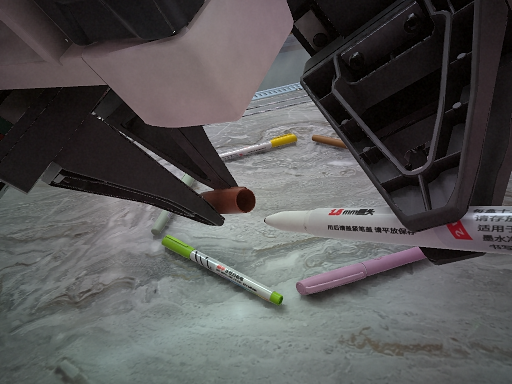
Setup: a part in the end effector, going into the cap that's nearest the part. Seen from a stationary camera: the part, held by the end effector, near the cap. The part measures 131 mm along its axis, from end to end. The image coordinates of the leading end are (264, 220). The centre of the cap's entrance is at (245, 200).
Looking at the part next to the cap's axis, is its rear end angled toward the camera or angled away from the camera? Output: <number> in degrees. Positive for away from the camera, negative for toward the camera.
1
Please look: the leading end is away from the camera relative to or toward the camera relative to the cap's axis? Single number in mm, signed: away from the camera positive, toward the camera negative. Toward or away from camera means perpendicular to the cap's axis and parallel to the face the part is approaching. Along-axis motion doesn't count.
4.8
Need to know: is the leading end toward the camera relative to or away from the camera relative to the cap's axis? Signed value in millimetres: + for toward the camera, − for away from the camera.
-4.8
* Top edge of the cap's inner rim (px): (245, 189)
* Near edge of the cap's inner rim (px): (236, 200)
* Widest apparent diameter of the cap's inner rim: 22 px
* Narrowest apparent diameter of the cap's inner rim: 18 px
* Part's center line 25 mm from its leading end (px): (305, 221)
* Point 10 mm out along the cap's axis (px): (258, 200)
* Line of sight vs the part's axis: 37°
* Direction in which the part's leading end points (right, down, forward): [-0.57, 0.05, 0.82]
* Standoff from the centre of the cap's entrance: 7.4 mm
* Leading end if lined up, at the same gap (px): (255, 200)
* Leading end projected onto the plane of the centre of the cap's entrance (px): (255, 220)
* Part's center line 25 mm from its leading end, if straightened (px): (305, 221)
